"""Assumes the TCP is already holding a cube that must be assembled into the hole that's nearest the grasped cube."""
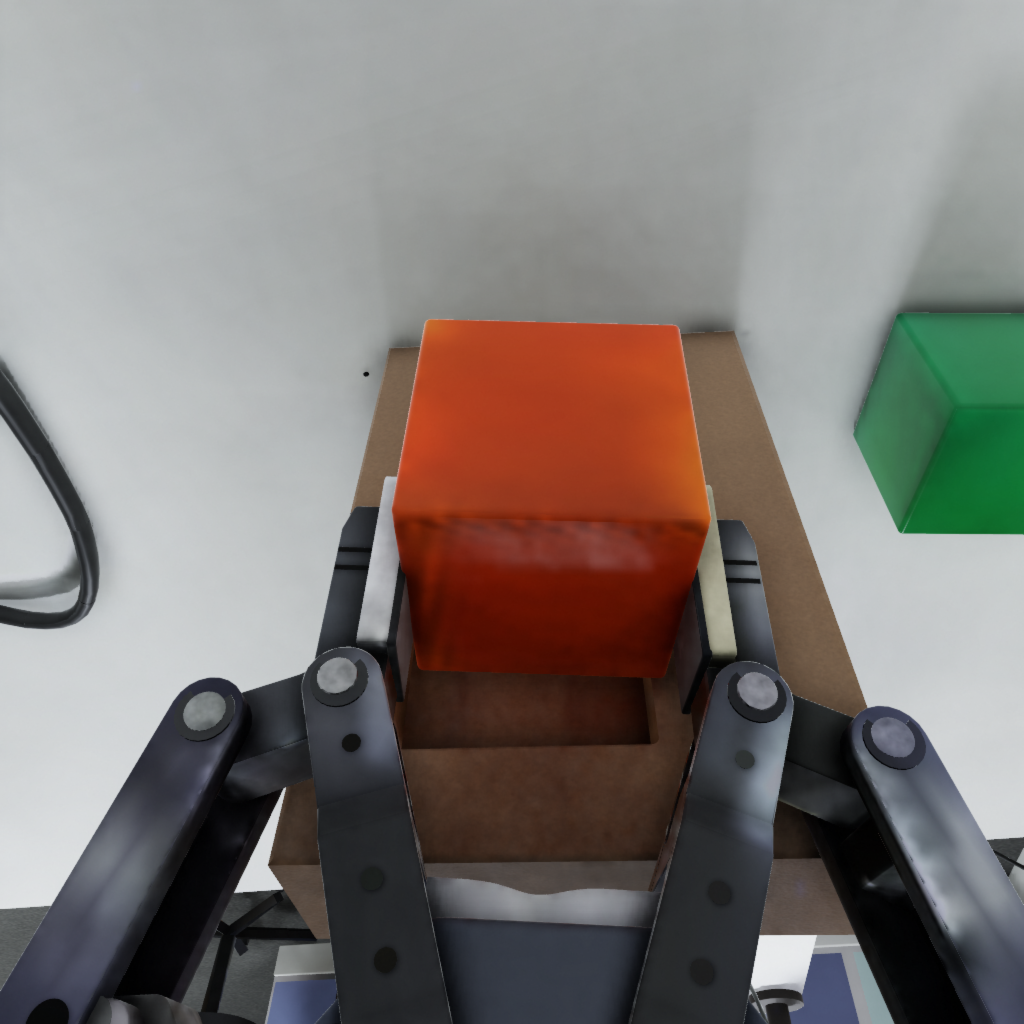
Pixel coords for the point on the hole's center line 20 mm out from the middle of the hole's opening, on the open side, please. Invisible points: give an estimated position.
(515, 572)
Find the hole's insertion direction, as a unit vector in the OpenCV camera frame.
[0.07, 0.72, 0.69]
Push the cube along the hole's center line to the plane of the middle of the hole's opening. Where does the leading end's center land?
(543, 595)
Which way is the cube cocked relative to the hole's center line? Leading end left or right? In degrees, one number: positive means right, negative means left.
-3.8
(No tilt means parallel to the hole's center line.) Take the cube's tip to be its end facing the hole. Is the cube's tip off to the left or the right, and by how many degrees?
The left, 3.8°
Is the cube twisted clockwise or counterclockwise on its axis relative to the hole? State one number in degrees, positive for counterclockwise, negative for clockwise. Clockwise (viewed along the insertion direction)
-1.3
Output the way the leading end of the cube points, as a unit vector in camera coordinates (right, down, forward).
[0.00, 0.66, 0.75]
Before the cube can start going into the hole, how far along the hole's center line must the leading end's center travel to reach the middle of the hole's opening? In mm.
7 mm
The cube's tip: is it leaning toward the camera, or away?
away
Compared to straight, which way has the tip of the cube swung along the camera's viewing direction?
Away from the camera
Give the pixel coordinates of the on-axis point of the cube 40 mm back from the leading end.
(549, 443)
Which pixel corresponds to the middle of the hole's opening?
(521, 635)
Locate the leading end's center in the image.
(542, 575)
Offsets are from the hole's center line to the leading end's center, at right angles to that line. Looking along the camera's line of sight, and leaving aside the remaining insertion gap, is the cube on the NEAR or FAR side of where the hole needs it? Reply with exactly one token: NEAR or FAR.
FAR
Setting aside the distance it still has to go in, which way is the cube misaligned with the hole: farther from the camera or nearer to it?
Farther
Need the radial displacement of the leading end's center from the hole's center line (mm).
12 mm
